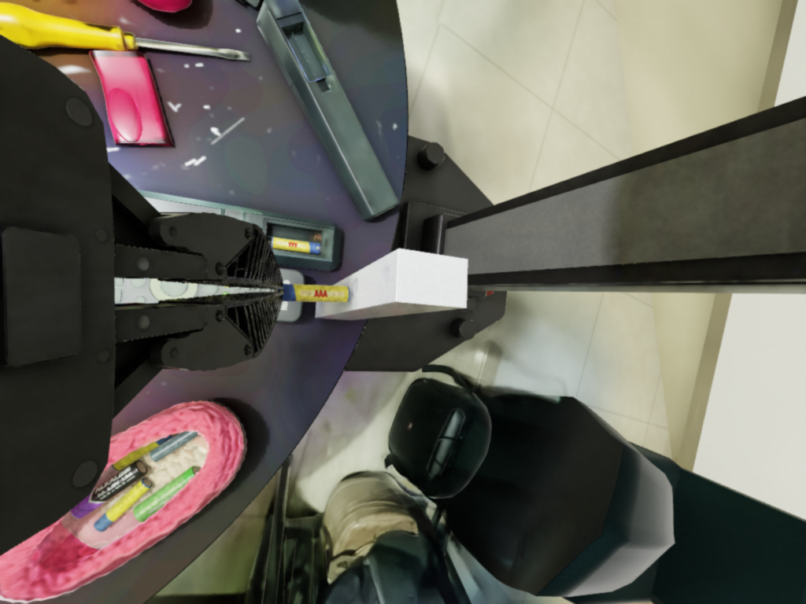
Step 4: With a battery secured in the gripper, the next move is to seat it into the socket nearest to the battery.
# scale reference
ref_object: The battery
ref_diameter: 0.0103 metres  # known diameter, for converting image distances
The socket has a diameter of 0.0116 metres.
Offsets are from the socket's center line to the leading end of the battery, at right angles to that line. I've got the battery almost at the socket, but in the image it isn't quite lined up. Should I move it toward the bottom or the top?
top
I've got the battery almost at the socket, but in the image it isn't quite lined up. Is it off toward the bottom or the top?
bottom
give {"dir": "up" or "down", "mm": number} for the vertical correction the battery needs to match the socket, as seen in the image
{"dir": "up", "mm": 5.2}
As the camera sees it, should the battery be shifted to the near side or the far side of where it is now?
the near side
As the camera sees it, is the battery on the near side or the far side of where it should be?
the far side
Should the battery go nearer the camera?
Yes
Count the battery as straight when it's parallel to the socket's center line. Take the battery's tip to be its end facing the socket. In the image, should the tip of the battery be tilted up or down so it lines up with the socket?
down
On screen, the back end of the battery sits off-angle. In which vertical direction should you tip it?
Up
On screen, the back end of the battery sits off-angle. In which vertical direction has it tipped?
Down
